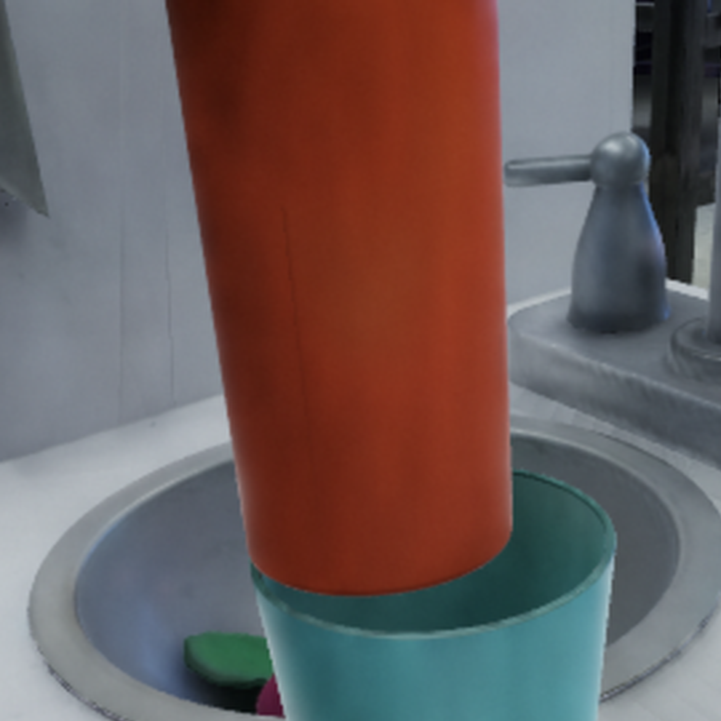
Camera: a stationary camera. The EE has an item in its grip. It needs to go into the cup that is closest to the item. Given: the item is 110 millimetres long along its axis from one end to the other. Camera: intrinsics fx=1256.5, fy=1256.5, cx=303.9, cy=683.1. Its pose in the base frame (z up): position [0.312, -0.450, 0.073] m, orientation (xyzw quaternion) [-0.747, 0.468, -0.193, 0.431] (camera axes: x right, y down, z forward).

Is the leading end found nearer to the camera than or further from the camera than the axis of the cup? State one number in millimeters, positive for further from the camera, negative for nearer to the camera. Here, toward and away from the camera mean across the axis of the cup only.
-2.7

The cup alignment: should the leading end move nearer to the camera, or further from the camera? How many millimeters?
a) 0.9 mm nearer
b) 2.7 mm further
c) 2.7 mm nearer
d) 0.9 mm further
b

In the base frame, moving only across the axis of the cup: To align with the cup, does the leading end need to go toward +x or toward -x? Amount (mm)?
+x, 5.4 mm

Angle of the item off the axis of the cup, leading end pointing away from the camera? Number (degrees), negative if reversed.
-4

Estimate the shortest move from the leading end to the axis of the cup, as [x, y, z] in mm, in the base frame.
[5.4, -4.3, 0.0]

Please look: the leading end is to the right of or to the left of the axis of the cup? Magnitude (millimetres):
left, 6.4 mm

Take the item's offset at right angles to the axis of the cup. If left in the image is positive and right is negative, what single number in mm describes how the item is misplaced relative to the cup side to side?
+6.4 mm

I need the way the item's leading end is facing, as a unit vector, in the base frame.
[-0.06, -0.03, -1.00]

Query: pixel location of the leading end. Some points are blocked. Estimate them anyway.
(379, 542)

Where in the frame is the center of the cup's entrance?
(428, 539)

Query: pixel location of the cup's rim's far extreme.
(420, 467)

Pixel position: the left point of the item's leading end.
(249, 553)

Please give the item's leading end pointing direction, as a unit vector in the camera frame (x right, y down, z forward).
[0.11, 0.86, 0.49]

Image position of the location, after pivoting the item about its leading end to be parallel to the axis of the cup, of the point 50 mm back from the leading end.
(340, 123)

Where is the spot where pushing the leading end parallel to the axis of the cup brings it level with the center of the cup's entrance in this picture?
(380, 554)
